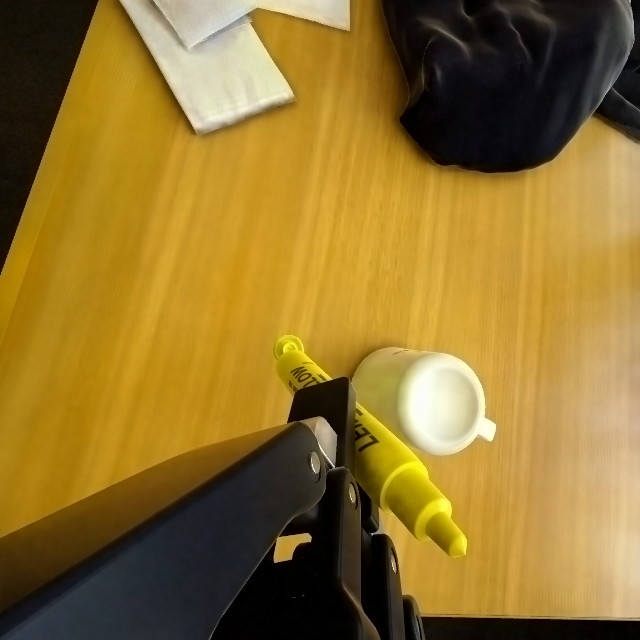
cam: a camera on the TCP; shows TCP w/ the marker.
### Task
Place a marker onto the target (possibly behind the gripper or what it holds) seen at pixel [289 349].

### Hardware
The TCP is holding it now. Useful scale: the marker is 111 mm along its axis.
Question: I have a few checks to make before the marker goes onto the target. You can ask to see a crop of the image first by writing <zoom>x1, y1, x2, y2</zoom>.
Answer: <zoom>240, 310, 340, 410</zoom>
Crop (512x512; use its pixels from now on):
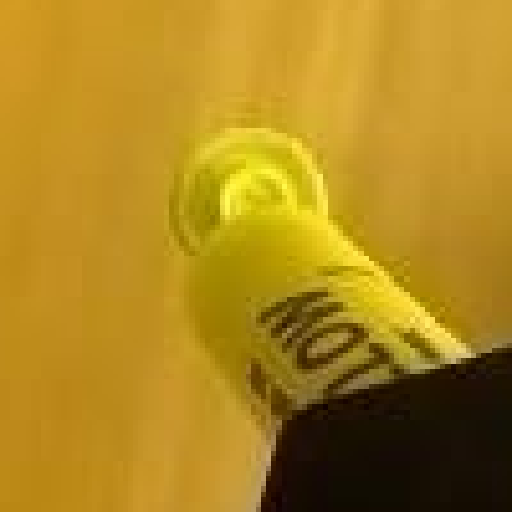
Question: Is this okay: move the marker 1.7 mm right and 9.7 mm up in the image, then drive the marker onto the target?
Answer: Not yet. Tilt the marker's back end 13 degrees left and 20 degrees up in the image, pivoting on its leading end. Then make that move, and push it straight on.
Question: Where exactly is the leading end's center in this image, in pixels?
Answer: x=263, y=286
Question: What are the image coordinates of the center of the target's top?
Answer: x=252, y=203
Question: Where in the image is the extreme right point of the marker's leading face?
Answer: x=346, y=279
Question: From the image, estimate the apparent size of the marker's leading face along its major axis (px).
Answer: 182 px
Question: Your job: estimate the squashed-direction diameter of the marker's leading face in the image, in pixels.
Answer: 157 px
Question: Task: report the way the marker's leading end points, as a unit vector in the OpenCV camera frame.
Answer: [-0.40, -0.22, 0.89]
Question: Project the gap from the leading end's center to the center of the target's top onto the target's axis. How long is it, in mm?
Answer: Unclear when looking along the axis: roughly 12 to 32 mm. A look from the side would settle it.
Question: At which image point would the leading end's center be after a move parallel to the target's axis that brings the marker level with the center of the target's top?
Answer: x=237, y=286
